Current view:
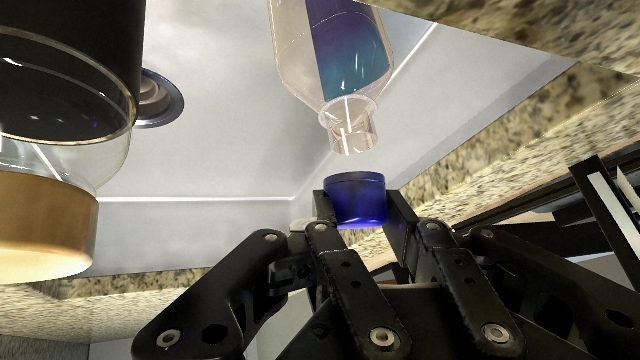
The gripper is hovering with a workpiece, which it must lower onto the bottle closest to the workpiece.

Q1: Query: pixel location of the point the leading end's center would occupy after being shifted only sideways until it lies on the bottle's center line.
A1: (362, 179)
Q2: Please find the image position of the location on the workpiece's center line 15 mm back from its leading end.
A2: (355, 208)
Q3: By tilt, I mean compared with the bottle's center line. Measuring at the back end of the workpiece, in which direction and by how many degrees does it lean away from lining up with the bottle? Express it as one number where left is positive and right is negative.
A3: +8.0°
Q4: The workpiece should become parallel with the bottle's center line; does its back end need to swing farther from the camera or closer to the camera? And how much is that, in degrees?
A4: 8.3 deg closer
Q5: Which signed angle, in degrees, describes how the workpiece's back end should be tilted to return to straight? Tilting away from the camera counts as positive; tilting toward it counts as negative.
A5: -8.3°
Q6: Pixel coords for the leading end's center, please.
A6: (353, 179)
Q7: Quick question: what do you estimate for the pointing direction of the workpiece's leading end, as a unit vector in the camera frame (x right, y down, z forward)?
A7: [-0.04, -0.97, 0.24]
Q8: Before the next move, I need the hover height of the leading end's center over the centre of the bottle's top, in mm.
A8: 20.5
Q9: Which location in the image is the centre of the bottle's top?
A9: (354, 144)
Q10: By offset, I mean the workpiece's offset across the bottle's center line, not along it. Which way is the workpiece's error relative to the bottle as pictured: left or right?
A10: Left
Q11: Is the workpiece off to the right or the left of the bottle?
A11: It's off to the left.
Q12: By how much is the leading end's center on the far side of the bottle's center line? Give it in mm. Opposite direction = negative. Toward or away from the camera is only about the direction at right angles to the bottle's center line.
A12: -2.6
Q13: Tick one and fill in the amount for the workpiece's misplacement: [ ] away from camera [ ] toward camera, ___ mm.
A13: Toward camera, 2.6 mm
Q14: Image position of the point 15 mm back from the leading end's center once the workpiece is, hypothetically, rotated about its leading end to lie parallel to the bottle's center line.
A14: (359, 207)
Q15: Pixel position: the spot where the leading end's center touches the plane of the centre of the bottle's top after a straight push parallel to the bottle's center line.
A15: (345, 143)
